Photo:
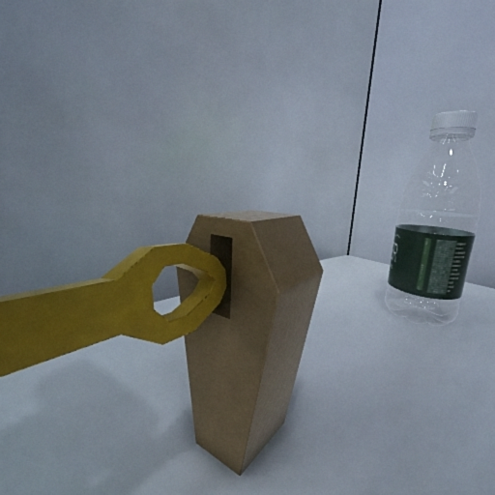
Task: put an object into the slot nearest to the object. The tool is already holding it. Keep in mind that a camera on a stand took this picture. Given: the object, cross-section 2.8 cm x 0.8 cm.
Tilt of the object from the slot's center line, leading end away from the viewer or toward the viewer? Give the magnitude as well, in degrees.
away, 1 deg

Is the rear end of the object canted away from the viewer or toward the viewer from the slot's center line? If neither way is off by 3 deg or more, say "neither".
neither

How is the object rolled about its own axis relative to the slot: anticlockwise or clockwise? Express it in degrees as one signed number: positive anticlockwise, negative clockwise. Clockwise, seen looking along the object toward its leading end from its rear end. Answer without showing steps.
10

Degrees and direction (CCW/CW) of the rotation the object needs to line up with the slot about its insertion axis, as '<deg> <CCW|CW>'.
10 CW

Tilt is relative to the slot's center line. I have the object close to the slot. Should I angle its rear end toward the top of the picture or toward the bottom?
Bottom

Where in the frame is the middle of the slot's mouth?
(220, 276)

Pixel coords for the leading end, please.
(218, 277)

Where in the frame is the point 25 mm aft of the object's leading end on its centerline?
(161, 292)

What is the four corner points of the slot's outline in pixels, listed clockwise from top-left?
(210, 233), (232, 237), (230, 319), (209, 311)

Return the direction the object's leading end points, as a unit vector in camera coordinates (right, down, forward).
[0.60, -0.10, 0.80]

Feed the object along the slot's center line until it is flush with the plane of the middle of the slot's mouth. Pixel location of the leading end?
(219, 277)
